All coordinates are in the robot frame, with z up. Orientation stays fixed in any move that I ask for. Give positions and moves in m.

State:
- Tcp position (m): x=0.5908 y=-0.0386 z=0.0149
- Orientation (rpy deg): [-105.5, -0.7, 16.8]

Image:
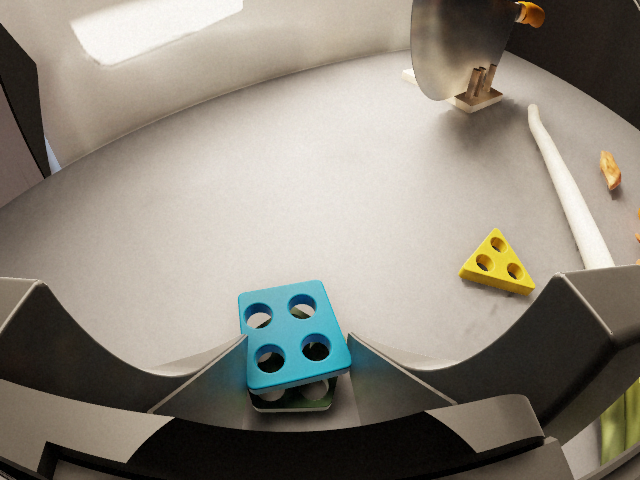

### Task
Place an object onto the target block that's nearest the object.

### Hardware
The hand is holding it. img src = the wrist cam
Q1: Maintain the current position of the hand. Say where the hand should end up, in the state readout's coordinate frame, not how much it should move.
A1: x=0.5908 y=-0.0386 z=0.0149
